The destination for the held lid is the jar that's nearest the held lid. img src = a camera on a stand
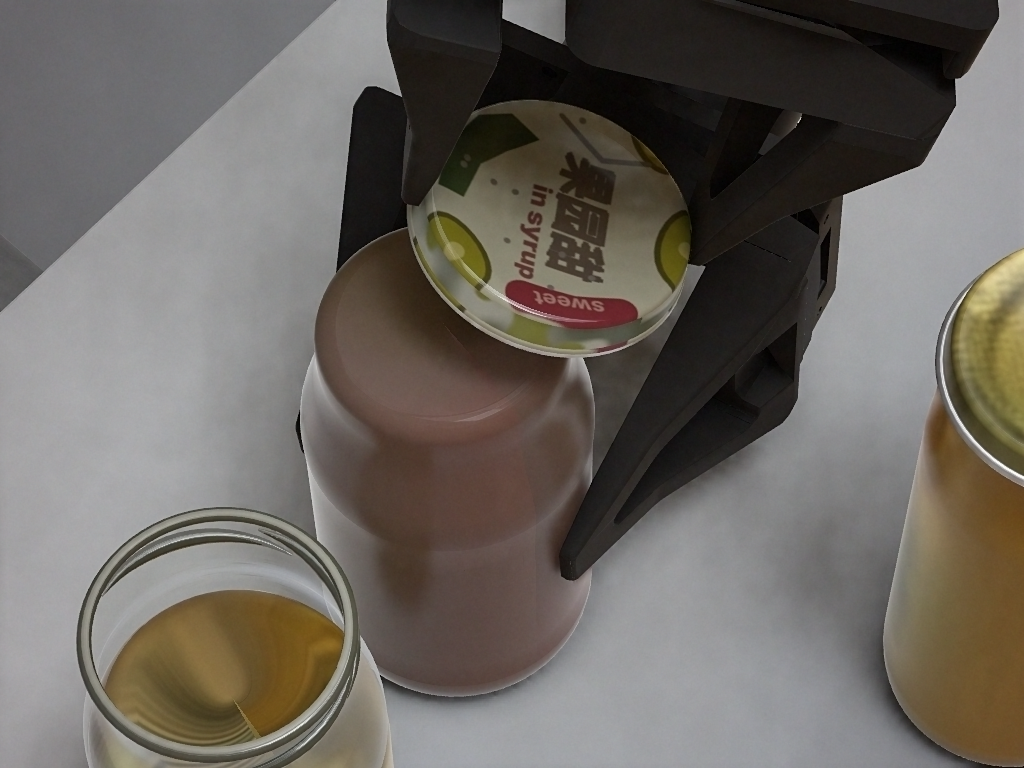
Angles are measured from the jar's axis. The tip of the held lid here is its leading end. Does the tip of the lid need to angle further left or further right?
Further right
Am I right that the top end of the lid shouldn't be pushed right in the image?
Yes
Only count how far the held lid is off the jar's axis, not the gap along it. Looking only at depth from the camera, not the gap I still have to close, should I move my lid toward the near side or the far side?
Toward the near side.
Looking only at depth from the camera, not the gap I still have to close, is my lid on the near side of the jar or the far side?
It's on the far side.
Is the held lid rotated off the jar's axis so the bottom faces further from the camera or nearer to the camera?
Nearer
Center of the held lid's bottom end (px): [546, 237]
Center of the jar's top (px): [442, 321]
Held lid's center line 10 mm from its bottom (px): [560, 208]
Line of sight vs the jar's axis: 31°
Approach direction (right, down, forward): [0.01, 0.50, 0.86]
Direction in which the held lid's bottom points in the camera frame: [-0.28, 0.53, 0.80]
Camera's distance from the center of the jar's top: 66.5 cm
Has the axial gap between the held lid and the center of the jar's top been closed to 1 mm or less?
No
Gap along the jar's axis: 18 mm
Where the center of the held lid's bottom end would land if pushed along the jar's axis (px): [546, 286]
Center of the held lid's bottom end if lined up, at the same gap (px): [439, 274]
